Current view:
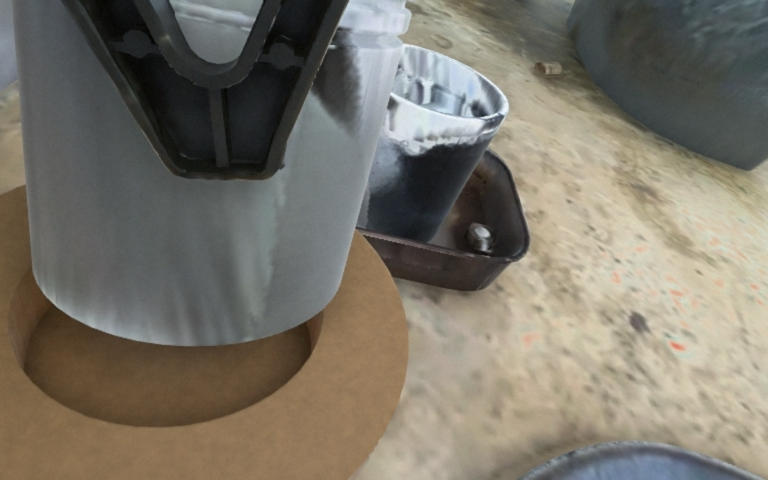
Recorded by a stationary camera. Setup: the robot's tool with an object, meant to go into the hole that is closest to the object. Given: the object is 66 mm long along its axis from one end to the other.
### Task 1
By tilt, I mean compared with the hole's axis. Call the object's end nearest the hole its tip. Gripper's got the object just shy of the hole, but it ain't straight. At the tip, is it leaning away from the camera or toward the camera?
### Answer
Toward
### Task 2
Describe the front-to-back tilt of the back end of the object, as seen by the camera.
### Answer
Leaning away from the camera
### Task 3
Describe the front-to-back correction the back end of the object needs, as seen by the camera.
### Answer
Leaning toward the camera
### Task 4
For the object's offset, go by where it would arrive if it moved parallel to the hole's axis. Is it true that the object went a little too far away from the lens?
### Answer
Yes
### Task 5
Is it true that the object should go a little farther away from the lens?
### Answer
No
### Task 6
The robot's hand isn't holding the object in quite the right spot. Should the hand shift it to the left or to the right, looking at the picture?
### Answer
It should shift it to the left.
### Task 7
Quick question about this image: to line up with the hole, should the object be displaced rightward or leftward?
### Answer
It should be displaced leftward.
